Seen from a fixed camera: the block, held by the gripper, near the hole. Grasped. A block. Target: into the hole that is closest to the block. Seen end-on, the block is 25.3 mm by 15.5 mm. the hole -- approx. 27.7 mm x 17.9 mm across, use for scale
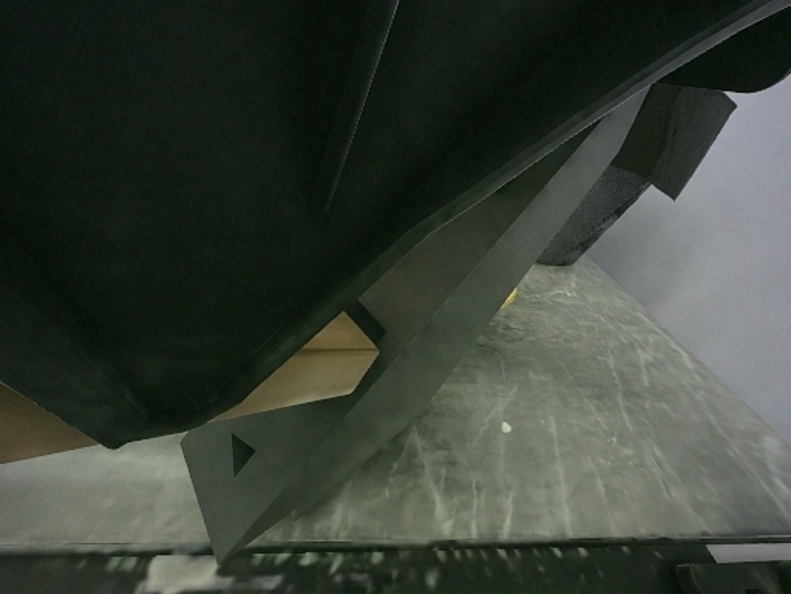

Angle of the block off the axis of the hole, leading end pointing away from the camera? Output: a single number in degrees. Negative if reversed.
-7

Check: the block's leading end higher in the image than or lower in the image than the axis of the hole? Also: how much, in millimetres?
lower, 6 mm

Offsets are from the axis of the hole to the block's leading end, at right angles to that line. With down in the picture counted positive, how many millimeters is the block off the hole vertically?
6 mm

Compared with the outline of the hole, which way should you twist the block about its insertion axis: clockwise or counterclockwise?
Twist it clockwise.

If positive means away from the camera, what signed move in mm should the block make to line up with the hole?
+4 mm

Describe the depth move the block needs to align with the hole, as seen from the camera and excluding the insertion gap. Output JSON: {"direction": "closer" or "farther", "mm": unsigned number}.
{"direction": "farther", "mm": 4}

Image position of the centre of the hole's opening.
(342, 322)

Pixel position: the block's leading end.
(342, 342)

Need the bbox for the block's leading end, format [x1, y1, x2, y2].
[310, 297, 382, 394]

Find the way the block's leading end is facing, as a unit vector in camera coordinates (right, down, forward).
[0.55, 0.17, 0.82]

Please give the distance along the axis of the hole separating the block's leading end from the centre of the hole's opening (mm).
4 mm

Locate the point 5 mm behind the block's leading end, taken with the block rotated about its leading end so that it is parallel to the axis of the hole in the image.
(331, 343)

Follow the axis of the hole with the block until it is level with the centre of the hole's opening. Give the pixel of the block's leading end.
(350, 342)

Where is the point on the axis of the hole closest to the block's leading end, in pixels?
(334, 321)
